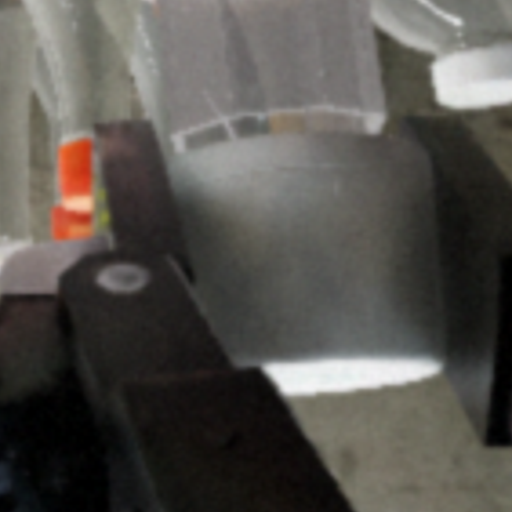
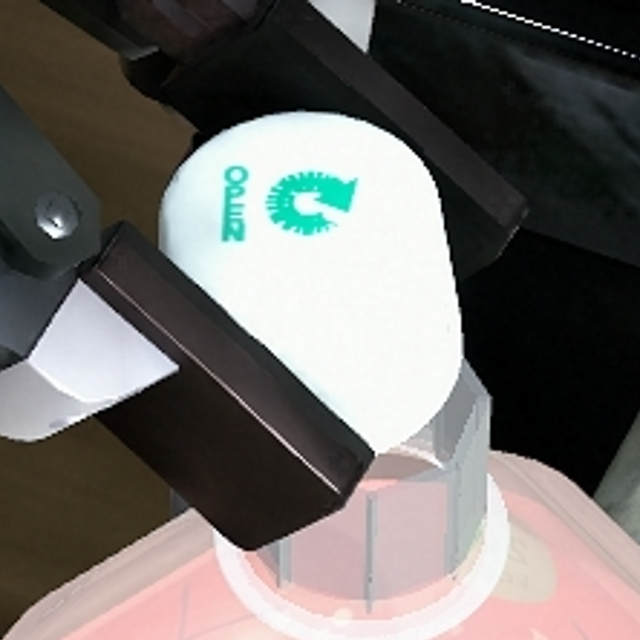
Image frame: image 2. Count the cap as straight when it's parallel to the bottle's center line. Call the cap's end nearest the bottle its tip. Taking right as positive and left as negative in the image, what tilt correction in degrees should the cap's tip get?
-4°
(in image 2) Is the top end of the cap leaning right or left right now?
Left
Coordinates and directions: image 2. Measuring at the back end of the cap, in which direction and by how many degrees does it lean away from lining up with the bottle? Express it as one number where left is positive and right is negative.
+4°
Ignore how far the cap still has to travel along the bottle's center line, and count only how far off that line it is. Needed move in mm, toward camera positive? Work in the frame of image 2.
2 mm
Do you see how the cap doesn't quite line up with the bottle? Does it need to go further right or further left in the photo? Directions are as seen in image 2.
It needs to go further right.
